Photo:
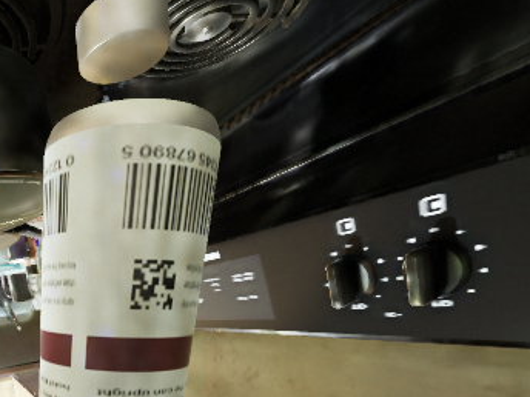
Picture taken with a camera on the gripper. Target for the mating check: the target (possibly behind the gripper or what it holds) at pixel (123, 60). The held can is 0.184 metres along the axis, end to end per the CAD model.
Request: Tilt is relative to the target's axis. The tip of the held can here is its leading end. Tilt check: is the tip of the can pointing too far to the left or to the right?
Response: right
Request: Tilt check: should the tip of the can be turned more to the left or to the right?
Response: left
